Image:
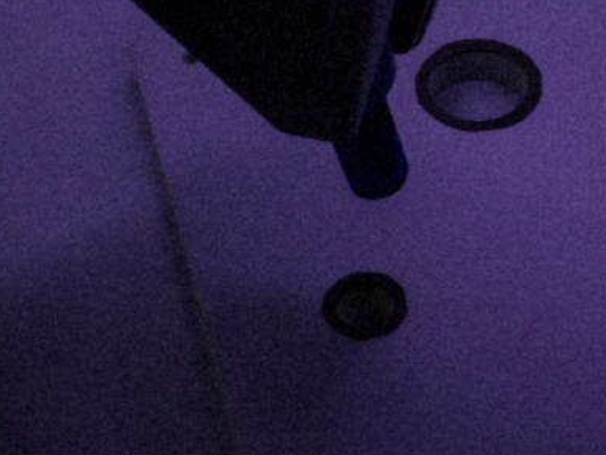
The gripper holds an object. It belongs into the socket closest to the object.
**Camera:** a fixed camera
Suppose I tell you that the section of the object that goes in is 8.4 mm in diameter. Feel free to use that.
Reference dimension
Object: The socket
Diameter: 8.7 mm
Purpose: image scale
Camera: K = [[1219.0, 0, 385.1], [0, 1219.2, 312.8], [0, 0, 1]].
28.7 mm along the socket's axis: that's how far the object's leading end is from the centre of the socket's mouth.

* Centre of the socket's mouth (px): (365, 305)
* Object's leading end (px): (378, 175)
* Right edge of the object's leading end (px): (409, 169)
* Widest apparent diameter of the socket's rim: 58 px
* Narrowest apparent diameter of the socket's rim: 48 px
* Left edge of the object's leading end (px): (348, 181)
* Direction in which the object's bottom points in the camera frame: [0.20, 0.47, 0.86]
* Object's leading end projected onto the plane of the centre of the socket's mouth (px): (388, 297)
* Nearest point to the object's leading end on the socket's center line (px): (351, 184)

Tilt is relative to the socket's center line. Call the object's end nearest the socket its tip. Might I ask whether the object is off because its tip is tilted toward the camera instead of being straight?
No

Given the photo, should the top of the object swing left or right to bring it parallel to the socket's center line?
Right

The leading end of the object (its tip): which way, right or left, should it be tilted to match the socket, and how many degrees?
Left, 9.3°
